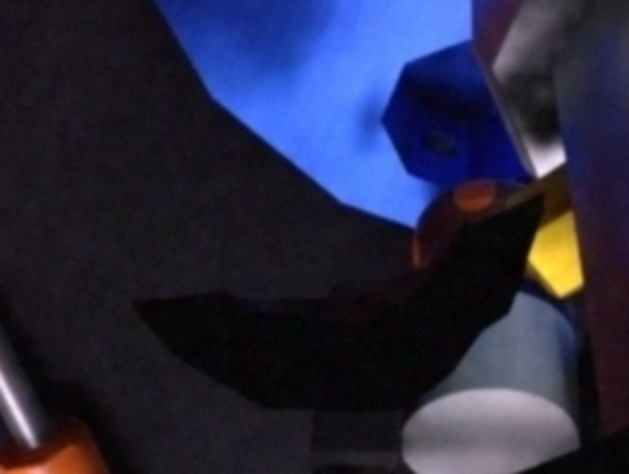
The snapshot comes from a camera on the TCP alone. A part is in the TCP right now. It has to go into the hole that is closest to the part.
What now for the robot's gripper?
Tilt the part's rear end 10° closer to the camera, pivoting on its leading end. Move the part 2.4 mm left and 11.5 mm closer to the camera. Then push it straight in.
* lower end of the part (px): (491, 230)
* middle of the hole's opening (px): (468, 120)
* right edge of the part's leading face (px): (568, 230)
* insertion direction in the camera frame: [-0.02, -0.58, 0.81]
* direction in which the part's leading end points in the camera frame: [0.00, -0.72, 0.69]
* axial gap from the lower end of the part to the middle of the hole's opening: 5.5 mm
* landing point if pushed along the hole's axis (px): (490, 205)
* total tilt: 11°
